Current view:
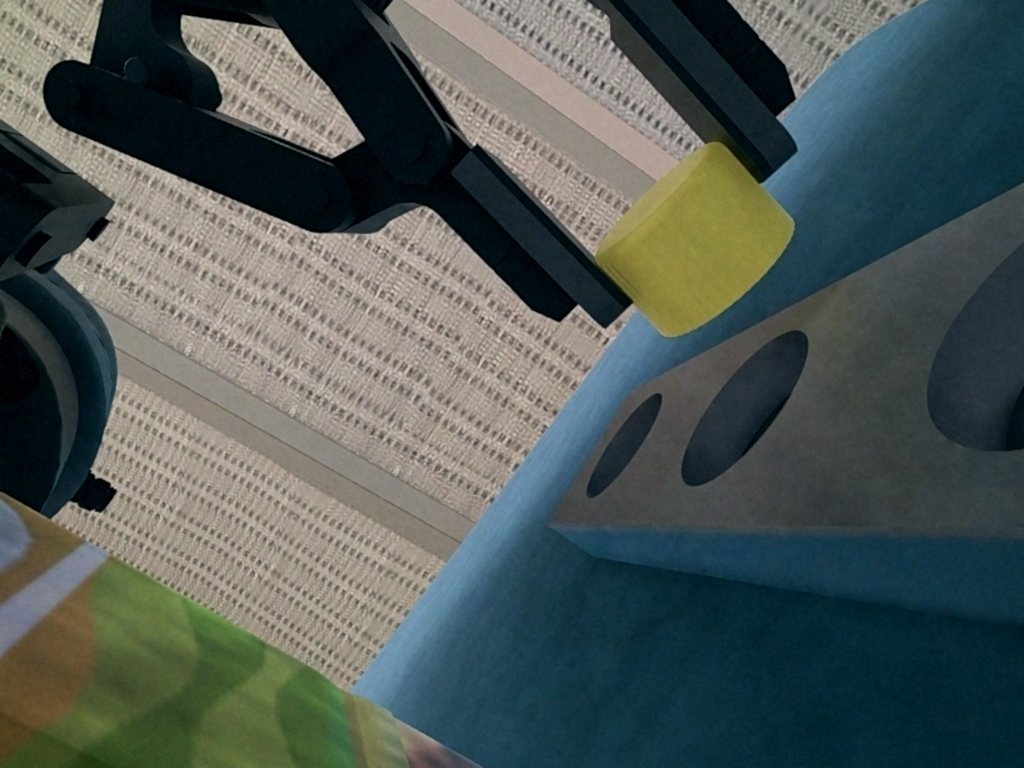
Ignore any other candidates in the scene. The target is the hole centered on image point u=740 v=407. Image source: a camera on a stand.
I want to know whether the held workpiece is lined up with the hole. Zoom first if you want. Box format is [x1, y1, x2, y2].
[470, 120, 990, 640]
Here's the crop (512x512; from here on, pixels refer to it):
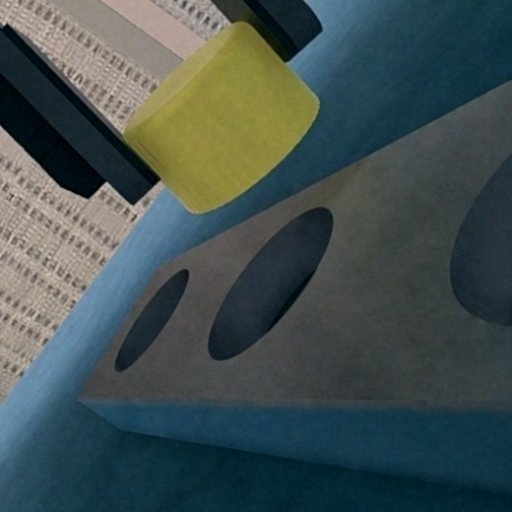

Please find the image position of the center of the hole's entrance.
(266, 283)

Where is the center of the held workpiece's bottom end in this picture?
(250, 156)

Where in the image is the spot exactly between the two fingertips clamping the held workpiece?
(192, 93)

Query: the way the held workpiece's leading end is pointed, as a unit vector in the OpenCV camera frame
[0.71, 0.68, 0.17]

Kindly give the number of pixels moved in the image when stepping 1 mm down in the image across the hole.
6.0

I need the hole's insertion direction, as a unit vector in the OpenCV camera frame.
[0.82, 0.57, 0.04]

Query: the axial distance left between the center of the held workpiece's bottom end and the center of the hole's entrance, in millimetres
12.1

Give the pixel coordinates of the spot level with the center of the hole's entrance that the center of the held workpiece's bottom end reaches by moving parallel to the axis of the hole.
(303, 193)

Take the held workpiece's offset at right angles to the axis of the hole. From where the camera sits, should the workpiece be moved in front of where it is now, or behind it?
in front

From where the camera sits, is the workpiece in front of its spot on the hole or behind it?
behind

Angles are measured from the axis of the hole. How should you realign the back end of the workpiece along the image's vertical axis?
Tilt it down

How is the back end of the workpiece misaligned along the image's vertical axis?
Tilted up

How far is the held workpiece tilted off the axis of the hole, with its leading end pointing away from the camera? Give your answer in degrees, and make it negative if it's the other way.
+5.8

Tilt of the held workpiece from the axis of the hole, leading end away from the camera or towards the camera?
Away

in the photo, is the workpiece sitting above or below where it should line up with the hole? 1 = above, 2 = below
1

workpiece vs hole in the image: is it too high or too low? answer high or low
high
